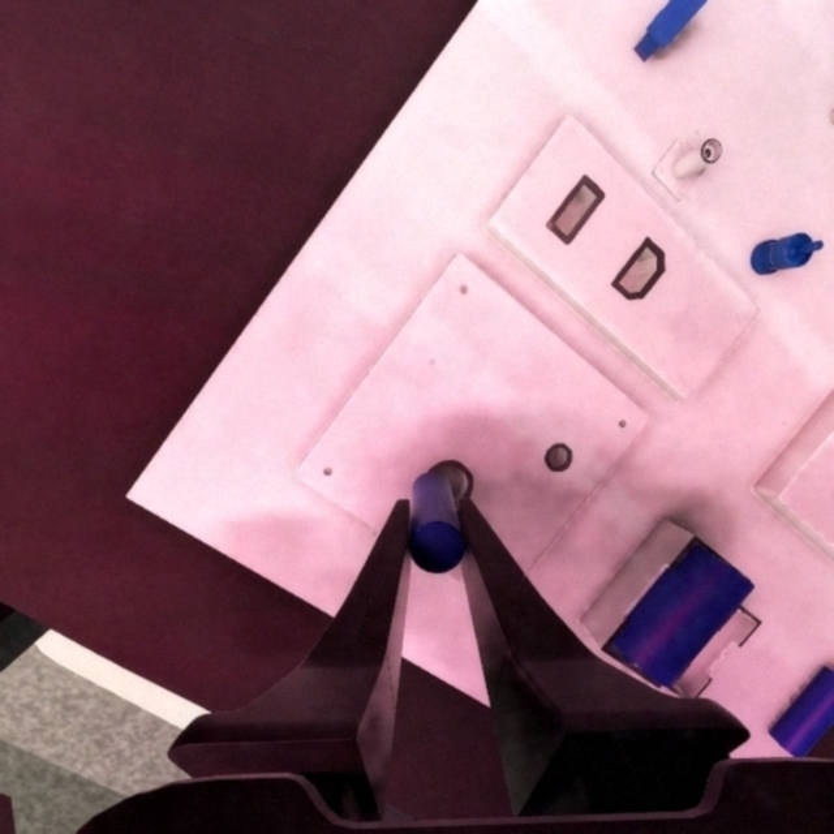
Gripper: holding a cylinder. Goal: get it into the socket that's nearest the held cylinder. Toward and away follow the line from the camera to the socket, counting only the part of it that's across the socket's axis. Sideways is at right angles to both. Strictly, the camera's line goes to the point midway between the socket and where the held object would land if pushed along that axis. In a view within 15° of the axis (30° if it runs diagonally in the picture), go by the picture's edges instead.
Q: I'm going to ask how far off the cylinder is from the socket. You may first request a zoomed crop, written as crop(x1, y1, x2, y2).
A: crop(370, 420, 510, 560)
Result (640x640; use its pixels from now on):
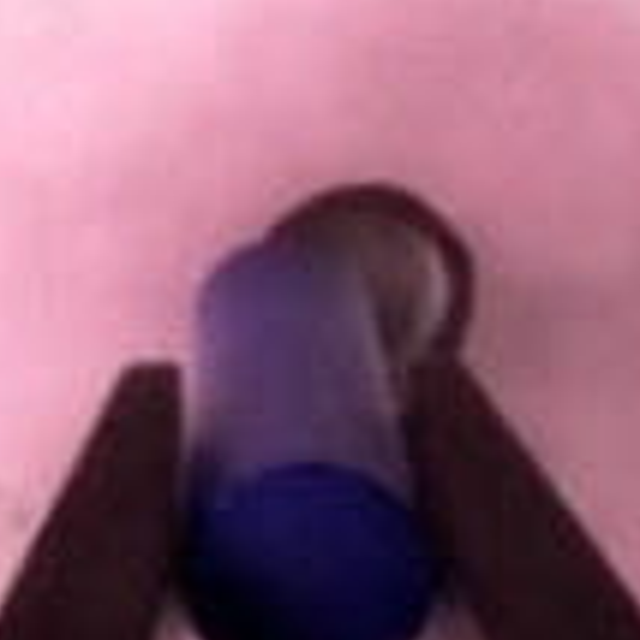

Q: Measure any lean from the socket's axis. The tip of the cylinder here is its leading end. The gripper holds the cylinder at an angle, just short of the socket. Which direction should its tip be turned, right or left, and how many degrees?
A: Left, 6 degrees

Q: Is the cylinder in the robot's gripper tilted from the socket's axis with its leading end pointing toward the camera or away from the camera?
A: away

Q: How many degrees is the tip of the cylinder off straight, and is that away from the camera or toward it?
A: 5°, away from the camera
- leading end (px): (281, 322)
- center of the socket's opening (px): (358, 301)
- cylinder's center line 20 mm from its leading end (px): (288, 405)
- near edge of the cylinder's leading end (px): (241, 245)
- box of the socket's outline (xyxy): [266, 213, 449, 388]
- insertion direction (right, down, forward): [-0.12, -0.17, 0.98]
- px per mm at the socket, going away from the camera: 10.1
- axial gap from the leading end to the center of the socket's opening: 0.31 cm
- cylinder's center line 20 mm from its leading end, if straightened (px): (321, 410)
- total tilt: 8°
